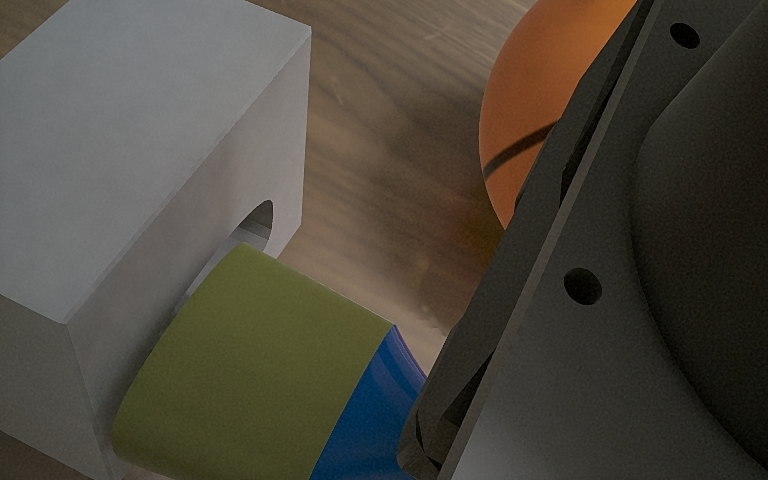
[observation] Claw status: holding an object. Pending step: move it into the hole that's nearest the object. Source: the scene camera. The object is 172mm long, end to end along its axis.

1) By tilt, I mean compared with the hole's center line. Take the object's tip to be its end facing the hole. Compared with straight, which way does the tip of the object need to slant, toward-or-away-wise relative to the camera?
Toward the camera

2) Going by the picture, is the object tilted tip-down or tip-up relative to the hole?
tip-down

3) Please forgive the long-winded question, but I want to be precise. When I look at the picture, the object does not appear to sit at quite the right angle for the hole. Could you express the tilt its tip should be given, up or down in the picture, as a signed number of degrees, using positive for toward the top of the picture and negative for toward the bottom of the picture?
+2°

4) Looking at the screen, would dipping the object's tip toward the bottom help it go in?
No

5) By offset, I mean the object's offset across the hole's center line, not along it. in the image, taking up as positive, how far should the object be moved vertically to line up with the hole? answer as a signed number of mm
+12.5 mm

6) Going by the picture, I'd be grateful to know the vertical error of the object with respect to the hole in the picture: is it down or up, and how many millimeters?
Down, 12.5 mm

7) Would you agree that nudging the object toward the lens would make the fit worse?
Yes

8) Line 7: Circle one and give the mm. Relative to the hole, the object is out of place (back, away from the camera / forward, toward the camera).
Forward, toward the camera, 14.1 mm

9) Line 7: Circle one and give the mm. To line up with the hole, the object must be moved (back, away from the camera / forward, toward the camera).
Back, away from the camera, 14.1 mm
